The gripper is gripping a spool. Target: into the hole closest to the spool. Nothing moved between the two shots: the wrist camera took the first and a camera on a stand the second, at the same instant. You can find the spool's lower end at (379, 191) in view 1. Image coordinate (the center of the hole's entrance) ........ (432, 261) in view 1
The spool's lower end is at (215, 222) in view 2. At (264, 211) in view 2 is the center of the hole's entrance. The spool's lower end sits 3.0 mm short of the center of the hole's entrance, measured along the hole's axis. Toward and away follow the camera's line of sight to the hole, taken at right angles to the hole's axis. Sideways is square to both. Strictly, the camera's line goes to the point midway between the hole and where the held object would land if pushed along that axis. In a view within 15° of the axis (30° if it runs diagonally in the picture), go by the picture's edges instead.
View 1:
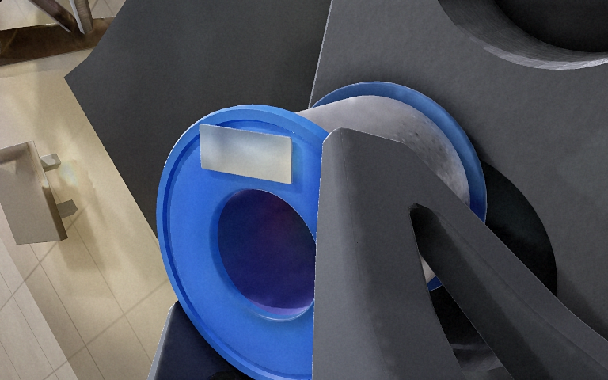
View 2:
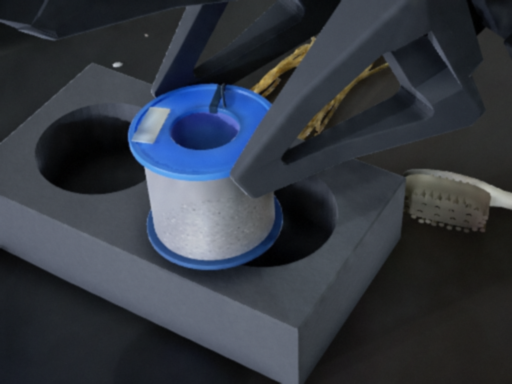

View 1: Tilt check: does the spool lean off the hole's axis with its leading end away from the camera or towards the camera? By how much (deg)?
away, 4.1 degrees
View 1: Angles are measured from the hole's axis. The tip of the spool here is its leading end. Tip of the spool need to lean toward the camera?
Yes
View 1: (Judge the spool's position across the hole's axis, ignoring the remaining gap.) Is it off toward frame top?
Yes
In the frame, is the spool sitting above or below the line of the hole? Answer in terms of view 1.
Above
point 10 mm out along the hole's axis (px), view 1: (410, 279)
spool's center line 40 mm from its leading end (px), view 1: (266, 253)
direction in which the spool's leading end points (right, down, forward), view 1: [0.56, -0.26, 0.79]
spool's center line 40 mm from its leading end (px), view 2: (204, 130)
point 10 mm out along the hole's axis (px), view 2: (263, 191)
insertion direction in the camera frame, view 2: [0.03, 0.71, 0.70]
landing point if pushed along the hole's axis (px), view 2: (215, 228)
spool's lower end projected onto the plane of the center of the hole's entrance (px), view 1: (386, 187)
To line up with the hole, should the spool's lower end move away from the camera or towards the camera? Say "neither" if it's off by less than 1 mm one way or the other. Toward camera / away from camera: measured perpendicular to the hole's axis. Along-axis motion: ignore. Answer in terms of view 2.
away
